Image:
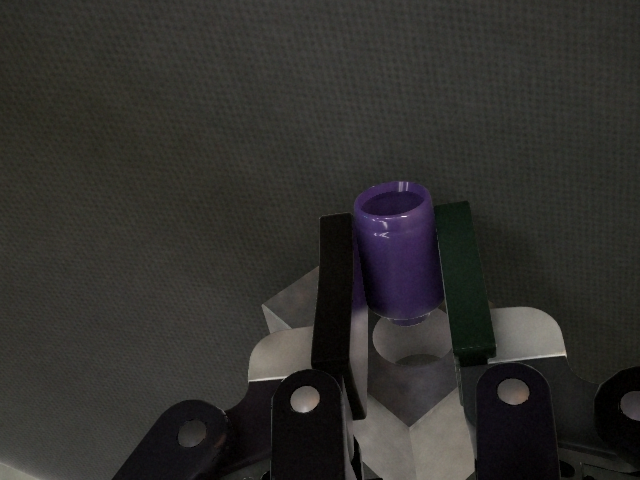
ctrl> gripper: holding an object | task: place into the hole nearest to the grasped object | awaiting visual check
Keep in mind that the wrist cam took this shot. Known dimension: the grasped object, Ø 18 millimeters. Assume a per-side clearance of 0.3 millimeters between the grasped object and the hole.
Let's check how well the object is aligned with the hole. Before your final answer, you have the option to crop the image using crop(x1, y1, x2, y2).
crop(230, 140, 520, 430)
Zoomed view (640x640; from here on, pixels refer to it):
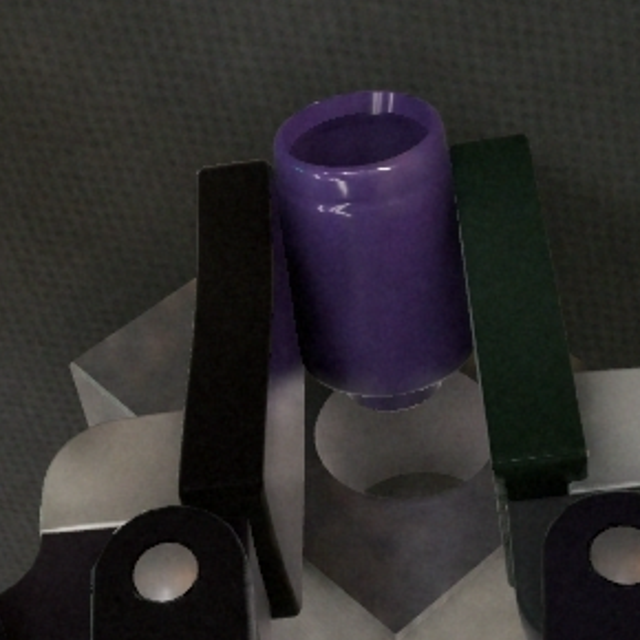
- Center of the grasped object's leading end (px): [394, 383]
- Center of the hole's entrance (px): [405, 428]
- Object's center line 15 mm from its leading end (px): [376, 260]
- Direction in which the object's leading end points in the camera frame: [0.18, 0.84, 0.51]
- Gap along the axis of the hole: 3.7 mm
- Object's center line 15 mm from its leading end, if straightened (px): [379, 275]
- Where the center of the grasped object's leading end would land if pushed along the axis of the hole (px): [397, 408]
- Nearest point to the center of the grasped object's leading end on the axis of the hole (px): [402, 403]

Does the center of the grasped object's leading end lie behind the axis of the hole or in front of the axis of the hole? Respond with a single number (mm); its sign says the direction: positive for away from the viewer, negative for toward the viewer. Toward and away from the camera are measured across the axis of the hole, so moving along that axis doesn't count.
2.8

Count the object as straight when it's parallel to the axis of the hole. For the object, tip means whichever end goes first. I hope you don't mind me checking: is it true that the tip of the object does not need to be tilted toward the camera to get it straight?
Yes

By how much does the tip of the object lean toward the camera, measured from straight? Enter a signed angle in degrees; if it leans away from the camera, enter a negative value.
9°
